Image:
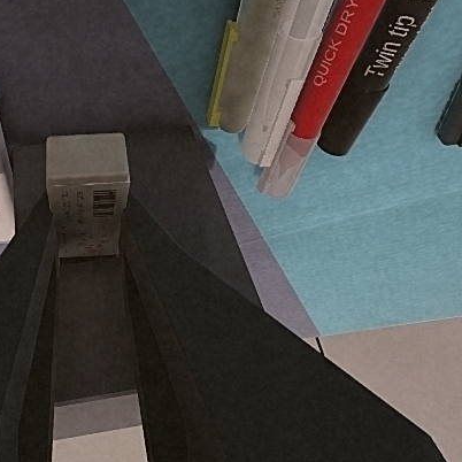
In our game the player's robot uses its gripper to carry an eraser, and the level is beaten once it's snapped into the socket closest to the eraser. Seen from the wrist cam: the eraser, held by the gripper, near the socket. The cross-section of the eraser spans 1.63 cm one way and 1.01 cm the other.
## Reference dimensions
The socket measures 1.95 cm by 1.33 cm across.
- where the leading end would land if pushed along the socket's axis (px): [87, 245]
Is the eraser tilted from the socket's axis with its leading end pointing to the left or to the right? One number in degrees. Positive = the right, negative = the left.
-1
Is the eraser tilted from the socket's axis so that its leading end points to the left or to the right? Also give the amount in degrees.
left, 1 deg
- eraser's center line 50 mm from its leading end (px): [86, 156]
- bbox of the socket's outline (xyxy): [53, 212, 127, 265]
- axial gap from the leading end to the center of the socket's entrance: 3 mm
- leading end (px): [86, 239]
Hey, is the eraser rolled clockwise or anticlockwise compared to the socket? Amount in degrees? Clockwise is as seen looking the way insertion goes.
clockwise, 5 deg
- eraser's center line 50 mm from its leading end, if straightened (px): [82, 128]
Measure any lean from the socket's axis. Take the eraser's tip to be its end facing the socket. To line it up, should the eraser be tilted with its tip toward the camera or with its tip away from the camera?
Tilt it 8° with its tip toward the camera.
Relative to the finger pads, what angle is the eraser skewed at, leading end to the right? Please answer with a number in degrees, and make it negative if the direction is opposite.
0
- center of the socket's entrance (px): [89, 238]
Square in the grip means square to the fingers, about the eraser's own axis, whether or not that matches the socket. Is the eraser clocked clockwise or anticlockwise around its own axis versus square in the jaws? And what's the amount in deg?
anticlockwise, 1 deg
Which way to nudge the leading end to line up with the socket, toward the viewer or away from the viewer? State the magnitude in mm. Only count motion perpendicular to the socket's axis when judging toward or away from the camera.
away, 2 mm
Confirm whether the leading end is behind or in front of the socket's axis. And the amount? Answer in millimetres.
in front, 2 mm
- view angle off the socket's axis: 25 deg
